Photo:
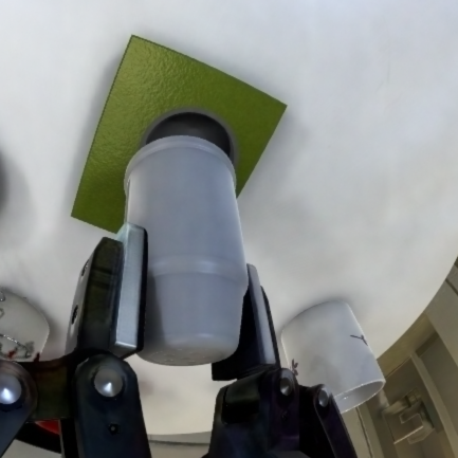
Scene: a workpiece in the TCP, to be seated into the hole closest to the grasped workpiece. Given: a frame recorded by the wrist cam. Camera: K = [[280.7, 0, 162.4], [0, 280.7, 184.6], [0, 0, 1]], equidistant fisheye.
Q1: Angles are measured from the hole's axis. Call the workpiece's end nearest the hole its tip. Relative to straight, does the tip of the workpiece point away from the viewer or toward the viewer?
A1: toward

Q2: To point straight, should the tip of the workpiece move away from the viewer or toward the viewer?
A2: away

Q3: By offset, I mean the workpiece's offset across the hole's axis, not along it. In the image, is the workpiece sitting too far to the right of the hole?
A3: No
